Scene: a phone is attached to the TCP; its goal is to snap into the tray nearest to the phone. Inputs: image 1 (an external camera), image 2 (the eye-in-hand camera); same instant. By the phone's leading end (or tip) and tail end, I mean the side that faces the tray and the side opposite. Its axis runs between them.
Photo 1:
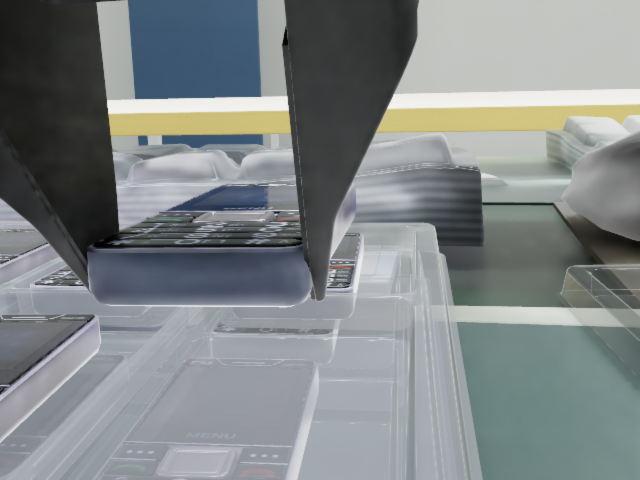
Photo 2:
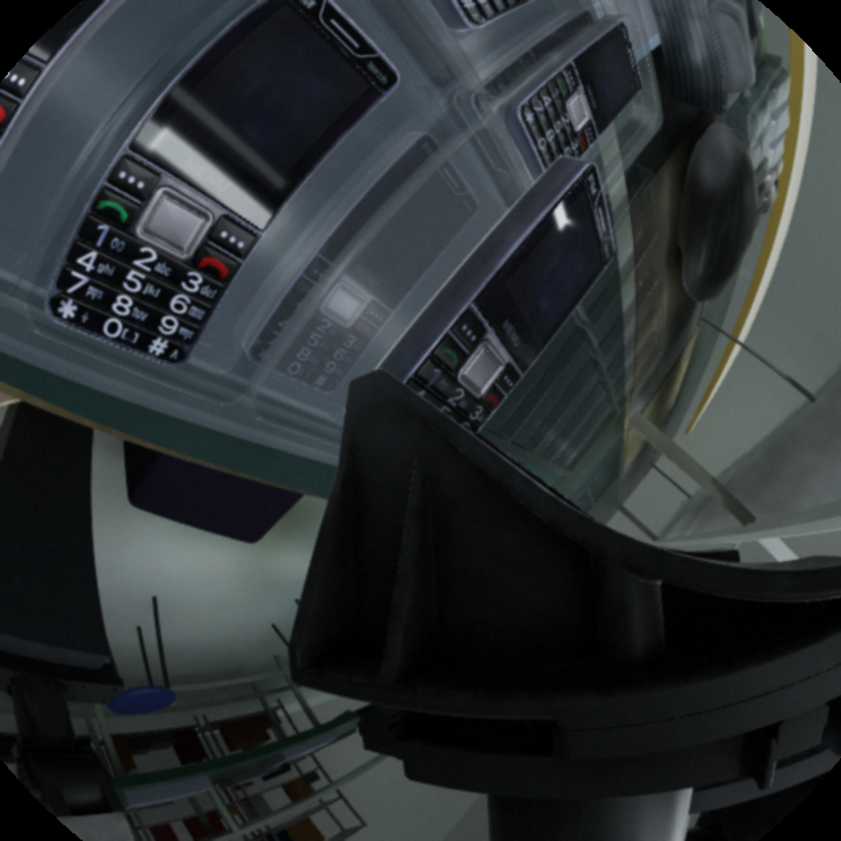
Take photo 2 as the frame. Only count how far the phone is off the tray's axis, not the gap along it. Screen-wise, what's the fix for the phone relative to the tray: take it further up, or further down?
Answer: Take it further down on the screen.
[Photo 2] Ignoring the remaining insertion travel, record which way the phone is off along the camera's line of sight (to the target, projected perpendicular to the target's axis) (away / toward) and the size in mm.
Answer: Toward, 4.7 mm
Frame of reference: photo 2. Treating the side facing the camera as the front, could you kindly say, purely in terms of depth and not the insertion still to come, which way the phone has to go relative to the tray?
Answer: Toward the back
